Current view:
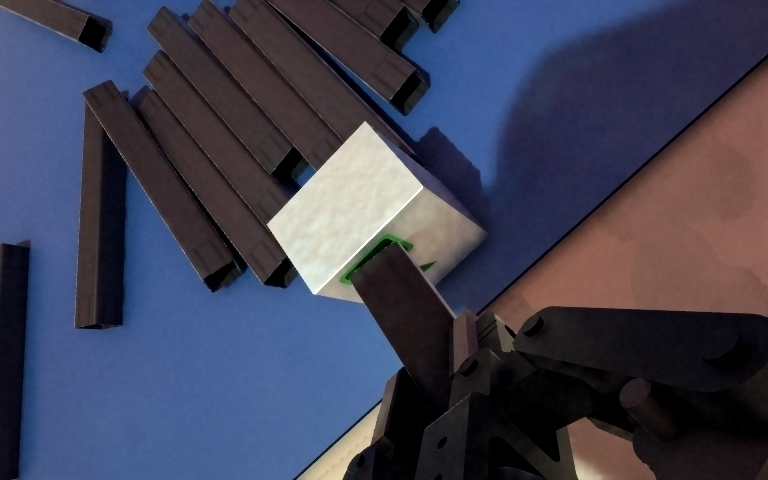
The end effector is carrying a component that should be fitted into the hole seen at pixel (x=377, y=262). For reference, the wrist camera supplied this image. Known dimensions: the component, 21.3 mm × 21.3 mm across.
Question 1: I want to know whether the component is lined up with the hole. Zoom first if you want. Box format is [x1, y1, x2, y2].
[260, 160, 520, 420]
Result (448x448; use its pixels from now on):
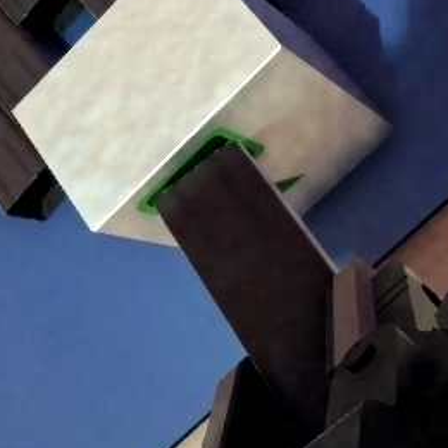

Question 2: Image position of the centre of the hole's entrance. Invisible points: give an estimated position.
(202, 177)

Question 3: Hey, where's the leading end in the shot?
(210, 187)

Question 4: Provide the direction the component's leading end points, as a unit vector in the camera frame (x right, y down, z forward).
[-0.50, -0.69, 0.53]

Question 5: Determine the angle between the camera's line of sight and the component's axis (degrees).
61

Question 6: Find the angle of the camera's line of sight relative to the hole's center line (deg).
65

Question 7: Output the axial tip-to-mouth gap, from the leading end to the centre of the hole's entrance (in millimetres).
8.8

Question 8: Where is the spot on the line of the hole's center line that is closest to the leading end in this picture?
(225, 206)

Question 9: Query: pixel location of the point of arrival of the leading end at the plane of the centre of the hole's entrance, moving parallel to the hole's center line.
(187, 157)

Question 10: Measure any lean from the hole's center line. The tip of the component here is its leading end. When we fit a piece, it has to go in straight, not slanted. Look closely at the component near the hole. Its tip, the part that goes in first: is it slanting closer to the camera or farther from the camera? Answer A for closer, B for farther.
B

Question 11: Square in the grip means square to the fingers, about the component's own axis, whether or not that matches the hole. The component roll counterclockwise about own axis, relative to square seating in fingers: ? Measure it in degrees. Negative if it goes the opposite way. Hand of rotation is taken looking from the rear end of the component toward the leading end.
-14

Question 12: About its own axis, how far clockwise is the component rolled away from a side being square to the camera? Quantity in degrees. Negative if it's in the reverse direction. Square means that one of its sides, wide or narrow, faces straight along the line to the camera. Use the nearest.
-6

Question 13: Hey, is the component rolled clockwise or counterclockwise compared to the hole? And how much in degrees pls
10° clockwise

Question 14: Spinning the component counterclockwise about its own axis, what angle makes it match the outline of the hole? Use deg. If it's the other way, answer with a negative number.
10

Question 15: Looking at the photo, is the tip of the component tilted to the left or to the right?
To the right.

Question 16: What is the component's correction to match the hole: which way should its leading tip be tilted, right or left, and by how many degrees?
Left, 2 degrees

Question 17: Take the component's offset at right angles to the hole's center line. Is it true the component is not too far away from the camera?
Yes
